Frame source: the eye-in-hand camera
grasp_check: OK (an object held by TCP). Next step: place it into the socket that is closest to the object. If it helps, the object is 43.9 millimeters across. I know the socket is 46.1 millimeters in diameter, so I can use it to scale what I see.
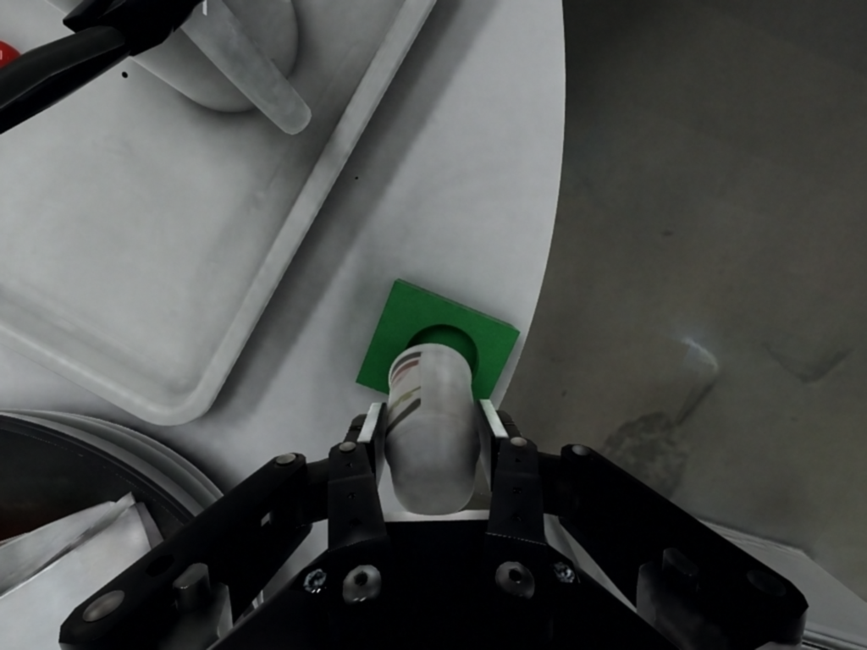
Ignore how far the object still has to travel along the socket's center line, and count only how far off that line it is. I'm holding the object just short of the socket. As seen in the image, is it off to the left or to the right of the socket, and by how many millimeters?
To the left, 6.8 mm

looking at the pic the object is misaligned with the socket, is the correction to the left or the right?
to the right

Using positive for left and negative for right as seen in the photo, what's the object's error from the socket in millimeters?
+6.8 mm

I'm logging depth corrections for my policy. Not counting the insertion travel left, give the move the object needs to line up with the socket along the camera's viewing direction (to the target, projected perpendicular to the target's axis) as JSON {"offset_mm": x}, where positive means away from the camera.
{"offset_mm": -1.3}

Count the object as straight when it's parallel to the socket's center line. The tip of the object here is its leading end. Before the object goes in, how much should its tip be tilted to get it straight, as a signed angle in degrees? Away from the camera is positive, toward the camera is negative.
+15.8°

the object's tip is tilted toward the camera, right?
yes
